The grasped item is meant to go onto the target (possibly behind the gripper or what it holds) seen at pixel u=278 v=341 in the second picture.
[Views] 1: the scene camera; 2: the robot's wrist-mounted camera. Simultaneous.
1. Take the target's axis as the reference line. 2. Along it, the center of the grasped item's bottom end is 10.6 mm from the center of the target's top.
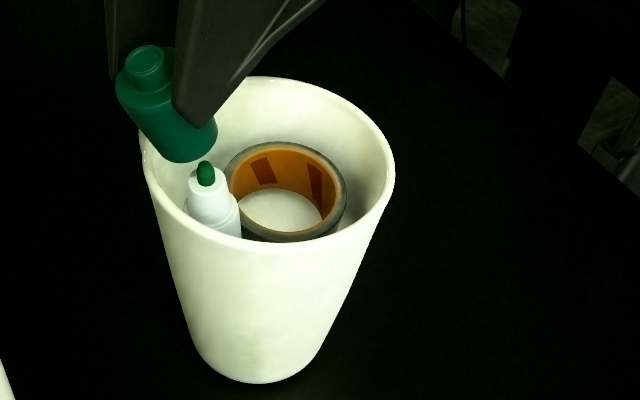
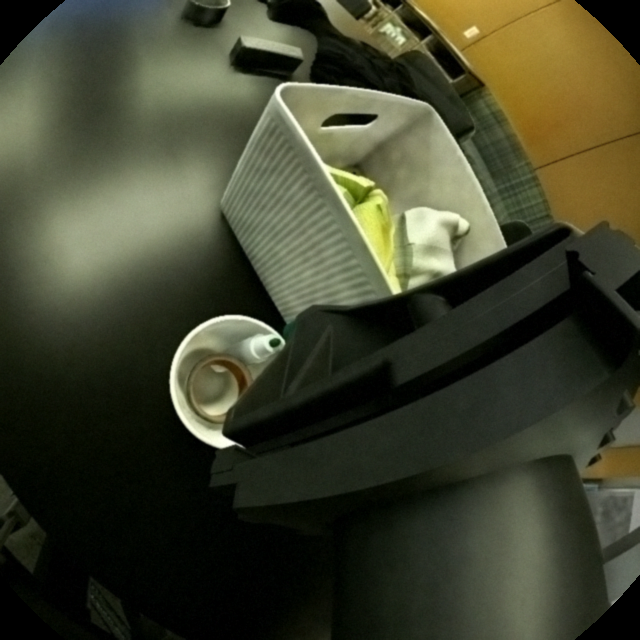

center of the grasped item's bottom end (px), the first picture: (187, 137)
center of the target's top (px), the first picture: (204, 163)
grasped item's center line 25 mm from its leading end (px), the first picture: (151, 76)
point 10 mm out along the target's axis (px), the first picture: (204, 137)
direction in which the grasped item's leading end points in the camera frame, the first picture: [0.16, 0.49, 0.86]
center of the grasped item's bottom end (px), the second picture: (293, 337)
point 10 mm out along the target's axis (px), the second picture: (286, 340)
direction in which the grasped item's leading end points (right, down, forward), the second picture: [-0.75, 0.34, 0.57]
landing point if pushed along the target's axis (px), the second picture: (284, 339)
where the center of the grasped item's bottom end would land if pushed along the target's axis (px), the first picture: (189, 165)

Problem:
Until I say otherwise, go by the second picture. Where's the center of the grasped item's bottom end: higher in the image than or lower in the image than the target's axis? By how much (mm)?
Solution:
higher, 0.4 mm

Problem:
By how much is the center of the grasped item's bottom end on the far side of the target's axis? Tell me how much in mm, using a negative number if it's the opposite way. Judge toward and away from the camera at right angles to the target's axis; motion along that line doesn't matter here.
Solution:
+4.3

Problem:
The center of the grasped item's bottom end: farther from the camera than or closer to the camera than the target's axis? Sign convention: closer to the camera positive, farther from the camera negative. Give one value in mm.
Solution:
-4.3

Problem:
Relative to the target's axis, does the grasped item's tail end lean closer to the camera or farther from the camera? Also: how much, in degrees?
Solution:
farther, 18°

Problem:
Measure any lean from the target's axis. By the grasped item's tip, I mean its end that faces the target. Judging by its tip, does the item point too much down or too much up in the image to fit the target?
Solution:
down

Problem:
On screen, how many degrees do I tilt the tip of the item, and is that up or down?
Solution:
10°, up
